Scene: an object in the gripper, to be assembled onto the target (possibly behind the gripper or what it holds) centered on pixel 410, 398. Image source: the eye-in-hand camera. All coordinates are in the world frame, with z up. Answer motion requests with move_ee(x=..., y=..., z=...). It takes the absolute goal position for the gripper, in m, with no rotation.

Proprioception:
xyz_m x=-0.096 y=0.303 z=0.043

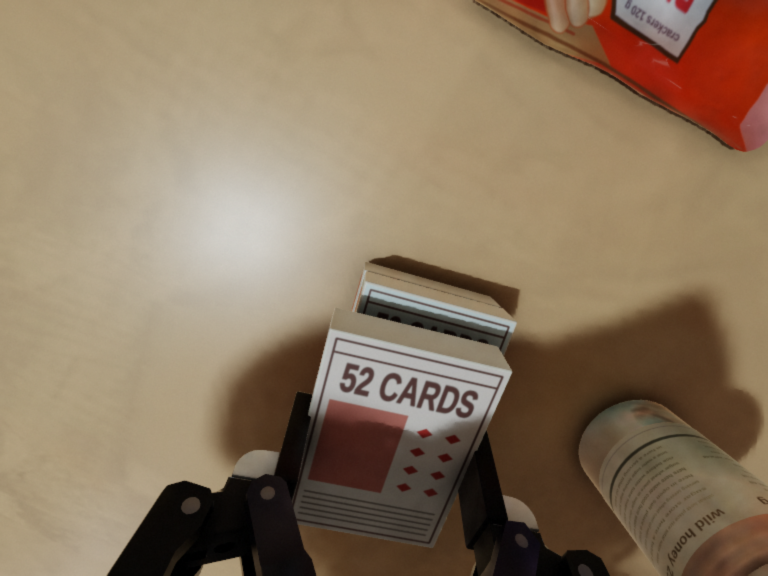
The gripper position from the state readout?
x=-0.096 y=0.303 z=0.043
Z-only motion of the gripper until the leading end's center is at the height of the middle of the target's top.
move_ee(x=-0.096, y=0.303, z=0.037)
